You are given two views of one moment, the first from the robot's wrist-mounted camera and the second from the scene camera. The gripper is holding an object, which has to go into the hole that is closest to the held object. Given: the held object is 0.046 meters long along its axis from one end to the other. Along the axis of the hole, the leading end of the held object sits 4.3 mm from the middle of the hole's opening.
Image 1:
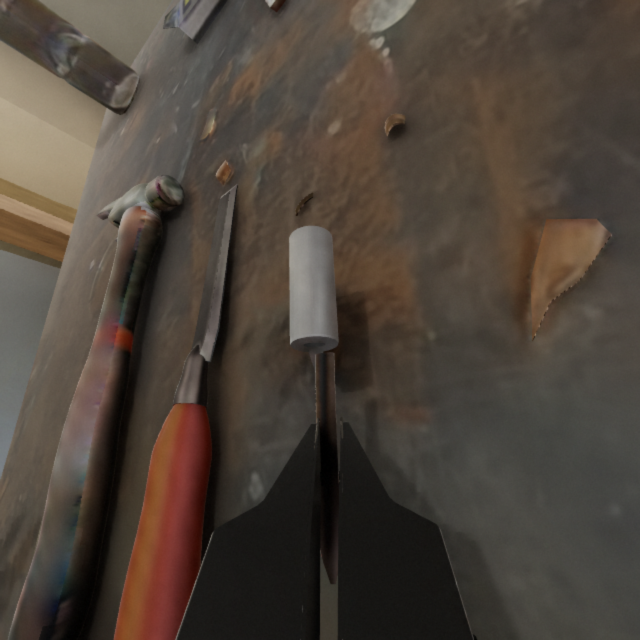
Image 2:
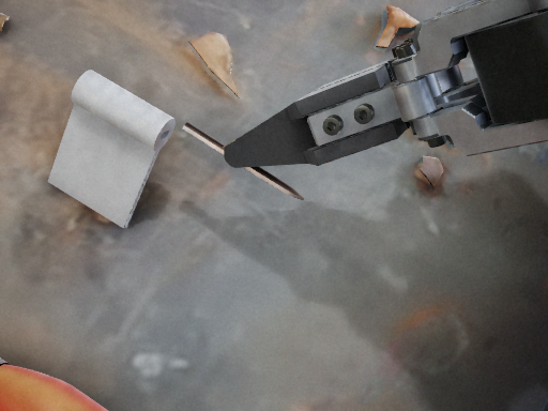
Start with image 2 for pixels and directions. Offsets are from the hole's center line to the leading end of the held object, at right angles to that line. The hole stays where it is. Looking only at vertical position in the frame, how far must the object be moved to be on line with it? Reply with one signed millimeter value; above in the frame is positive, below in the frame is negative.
-6 mm
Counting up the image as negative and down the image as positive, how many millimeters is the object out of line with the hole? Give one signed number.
-6 mm
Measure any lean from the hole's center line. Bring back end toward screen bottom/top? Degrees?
Toward screen top, 2°
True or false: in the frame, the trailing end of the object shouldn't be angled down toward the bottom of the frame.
True
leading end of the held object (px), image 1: [324, 353]
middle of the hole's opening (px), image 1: [314, 344]
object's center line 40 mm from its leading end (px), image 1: [332, 547]
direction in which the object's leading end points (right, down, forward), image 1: [-0.03, -0.93, 0.37]
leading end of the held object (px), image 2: [185, 125]
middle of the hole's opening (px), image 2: [164, 134]
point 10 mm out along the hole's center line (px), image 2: [190, 150]
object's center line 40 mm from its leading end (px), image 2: [287, 189]
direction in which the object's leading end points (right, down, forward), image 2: [-0.84, -0.53, 0.15]
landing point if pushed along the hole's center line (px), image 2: [174, 118]
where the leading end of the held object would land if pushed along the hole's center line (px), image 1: [323, 336]
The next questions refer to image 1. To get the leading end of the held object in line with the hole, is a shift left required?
yes
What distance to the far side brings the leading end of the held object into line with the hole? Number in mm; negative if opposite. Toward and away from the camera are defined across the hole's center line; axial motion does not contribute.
6
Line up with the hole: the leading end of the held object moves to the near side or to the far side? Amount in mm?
far side, 6 mm
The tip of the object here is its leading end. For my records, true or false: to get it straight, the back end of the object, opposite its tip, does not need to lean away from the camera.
True
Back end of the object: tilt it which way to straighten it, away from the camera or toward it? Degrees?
Toward the camera, 2°
